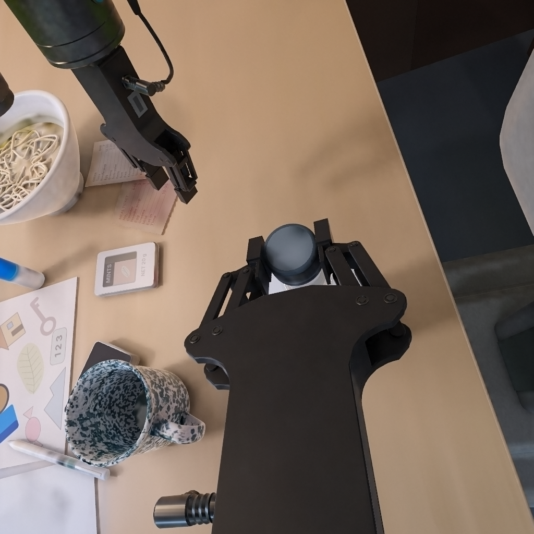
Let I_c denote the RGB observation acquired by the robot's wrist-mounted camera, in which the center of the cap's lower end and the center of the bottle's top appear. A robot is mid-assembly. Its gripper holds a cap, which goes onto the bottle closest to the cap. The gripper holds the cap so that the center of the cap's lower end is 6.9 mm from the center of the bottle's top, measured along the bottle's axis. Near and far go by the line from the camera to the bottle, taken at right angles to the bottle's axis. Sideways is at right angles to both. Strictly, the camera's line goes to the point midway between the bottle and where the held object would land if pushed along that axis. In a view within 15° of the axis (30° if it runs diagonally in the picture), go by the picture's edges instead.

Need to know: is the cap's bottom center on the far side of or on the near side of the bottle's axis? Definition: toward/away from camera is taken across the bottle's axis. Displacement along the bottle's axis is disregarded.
far side

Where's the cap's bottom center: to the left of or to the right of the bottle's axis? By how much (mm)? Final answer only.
left, 0.2 mm

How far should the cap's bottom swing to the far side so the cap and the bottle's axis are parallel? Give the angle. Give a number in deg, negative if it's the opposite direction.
3

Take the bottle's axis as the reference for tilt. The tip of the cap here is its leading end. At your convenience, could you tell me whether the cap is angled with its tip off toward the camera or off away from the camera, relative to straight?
Toward

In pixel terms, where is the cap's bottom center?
(297, 260)

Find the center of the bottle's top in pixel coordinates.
(301, 267)

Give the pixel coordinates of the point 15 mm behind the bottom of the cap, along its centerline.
(290, 250)

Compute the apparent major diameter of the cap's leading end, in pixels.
54 px

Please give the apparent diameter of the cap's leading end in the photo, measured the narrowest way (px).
49 px

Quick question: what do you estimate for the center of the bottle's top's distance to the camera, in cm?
21.3 cm

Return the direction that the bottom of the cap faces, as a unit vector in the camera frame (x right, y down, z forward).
[0.31, 0.35, 0.88]

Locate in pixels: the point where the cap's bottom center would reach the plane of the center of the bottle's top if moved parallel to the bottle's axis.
(299, 264)

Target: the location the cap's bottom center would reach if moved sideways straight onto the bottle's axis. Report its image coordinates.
(299, 263)
